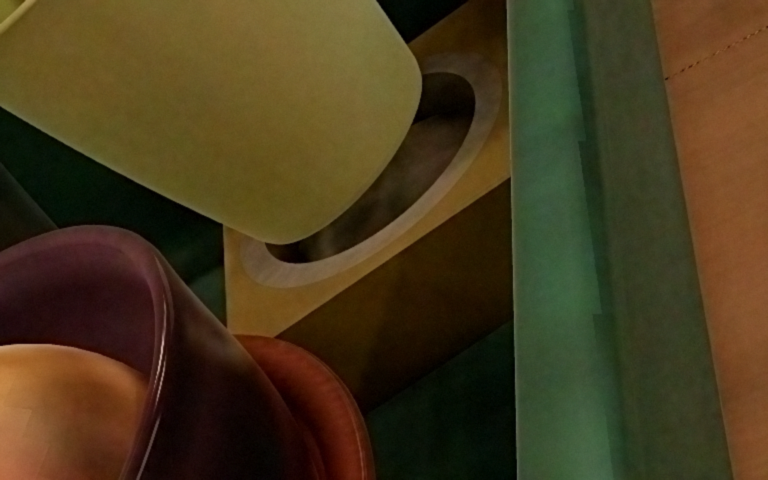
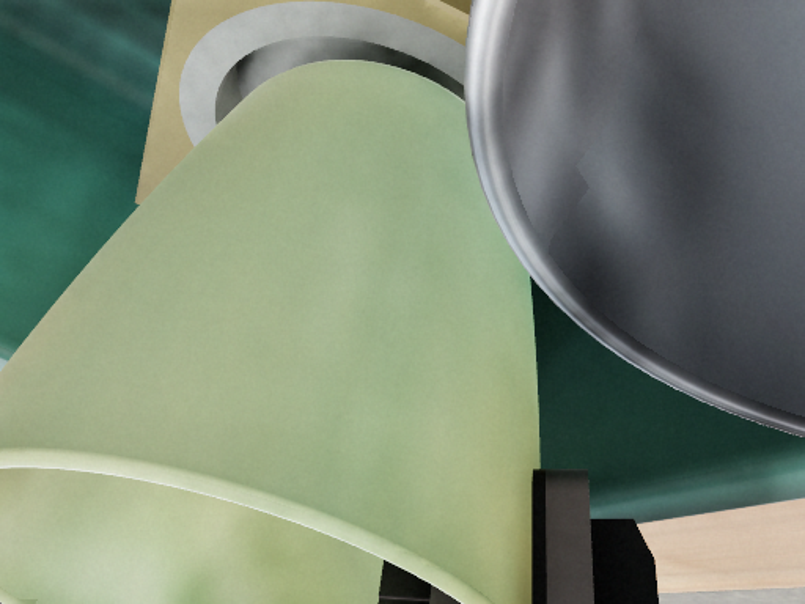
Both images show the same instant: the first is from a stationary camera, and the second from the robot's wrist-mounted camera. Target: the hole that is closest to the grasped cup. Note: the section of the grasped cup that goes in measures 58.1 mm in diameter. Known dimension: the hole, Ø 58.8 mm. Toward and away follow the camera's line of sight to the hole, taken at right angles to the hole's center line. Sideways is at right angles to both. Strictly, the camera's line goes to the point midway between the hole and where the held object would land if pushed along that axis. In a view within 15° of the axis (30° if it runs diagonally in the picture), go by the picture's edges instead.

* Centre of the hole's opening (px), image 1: [366, 164]
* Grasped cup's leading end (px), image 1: [339, 151]
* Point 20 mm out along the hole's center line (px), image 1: [312, 102]
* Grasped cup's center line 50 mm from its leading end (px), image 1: [173, 11]
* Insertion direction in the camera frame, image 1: [0.58, 0.66, 0.47]
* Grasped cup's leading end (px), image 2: [374, 177]
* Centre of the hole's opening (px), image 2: [365, 159]
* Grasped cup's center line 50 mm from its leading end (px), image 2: [295, 406]
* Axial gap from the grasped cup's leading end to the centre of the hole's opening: 5.5 mm
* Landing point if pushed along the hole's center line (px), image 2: [381, 154]
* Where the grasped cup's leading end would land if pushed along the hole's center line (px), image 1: [354, 168]
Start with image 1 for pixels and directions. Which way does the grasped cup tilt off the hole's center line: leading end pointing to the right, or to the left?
Right
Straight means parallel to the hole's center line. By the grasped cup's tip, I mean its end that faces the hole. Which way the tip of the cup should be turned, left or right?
It should be turned to the left.
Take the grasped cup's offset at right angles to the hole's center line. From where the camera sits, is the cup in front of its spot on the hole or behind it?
behind
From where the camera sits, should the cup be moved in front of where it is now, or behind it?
in front
